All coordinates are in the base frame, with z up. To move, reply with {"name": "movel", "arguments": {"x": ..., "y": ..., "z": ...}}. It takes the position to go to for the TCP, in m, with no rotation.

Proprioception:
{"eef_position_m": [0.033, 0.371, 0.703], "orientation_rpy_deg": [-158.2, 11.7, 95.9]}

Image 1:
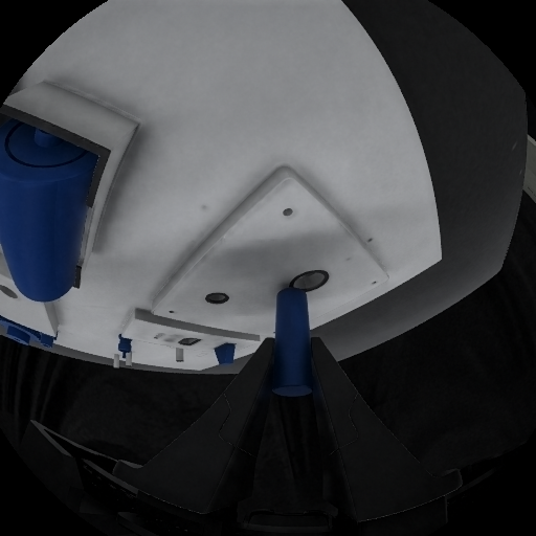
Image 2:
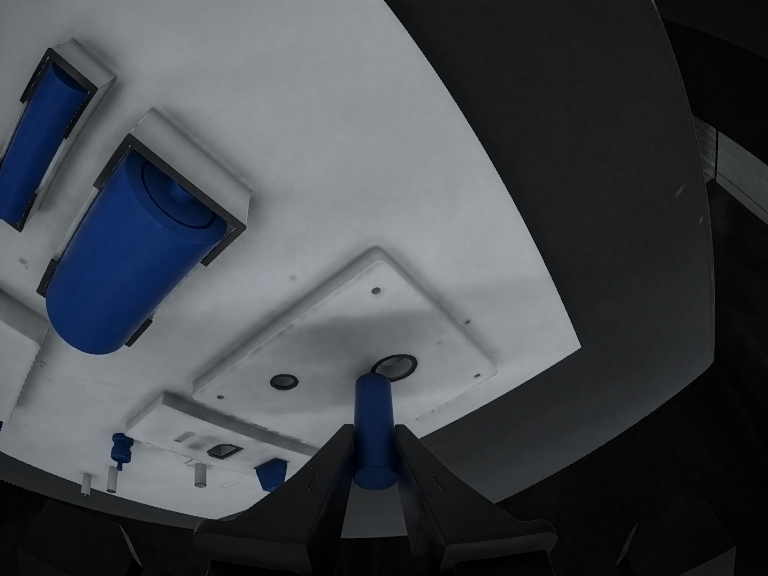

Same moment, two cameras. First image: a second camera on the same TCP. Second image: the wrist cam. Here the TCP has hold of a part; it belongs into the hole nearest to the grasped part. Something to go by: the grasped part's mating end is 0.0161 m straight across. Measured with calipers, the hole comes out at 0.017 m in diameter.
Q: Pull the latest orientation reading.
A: [-158.2, 11.7, 95.9]
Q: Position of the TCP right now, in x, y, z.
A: [0.033, 0.371, 0.703]
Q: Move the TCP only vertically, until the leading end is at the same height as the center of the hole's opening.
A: {"name": "movel", "arguments": {"x": 0.033, "y": 0.371, "z": 0.698}}
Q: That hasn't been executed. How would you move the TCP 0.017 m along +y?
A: {"name": "movel", "arguments": {"x": 0.033, "y": 0.388, "z": 0.703}}
